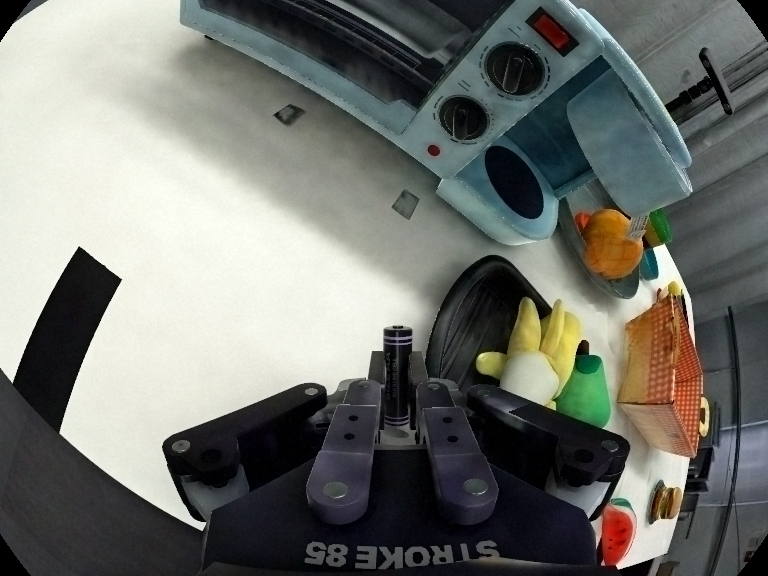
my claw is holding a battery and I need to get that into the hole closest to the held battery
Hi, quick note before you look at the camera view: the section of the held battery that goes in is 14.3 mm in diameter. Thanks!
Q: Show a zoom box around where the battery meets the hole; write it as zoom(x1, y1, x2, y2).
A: zoom(330, 320, 470, 460)
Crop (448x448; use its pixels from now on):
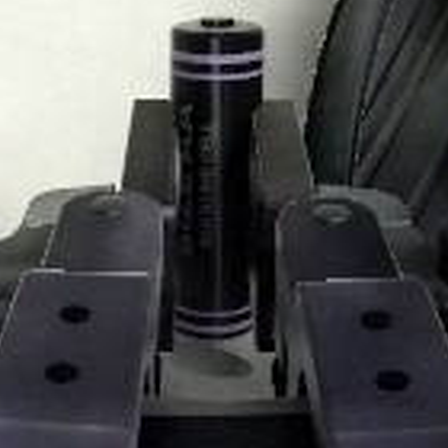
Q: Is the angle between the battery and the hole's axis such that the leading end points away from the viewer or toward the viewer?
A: away
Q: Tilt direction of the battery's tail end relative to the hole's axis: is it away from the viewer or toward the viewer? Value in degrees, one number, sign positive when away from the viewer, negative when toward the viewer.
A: -10.8
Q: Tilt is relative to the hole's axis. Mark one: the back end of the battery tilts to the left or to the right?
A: left
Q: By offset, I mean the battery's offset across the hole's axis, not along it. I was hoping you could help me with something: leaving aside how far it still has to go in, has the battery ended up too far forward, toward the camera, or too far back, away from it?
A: back
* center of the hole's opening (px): (205, 359)
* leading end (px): (212, 323)
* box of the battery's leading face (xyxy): [168, 305, 257, 342]
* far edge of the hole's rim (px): (208, 346)
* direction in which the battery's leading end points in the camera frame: [0.00, 1.00, 0.03]
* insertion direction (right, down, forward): [-0.21, 0.97, -0.13]
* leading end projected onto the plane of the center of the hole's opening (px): (208, 341)
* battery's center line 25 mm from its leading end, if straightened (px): (246, 176)
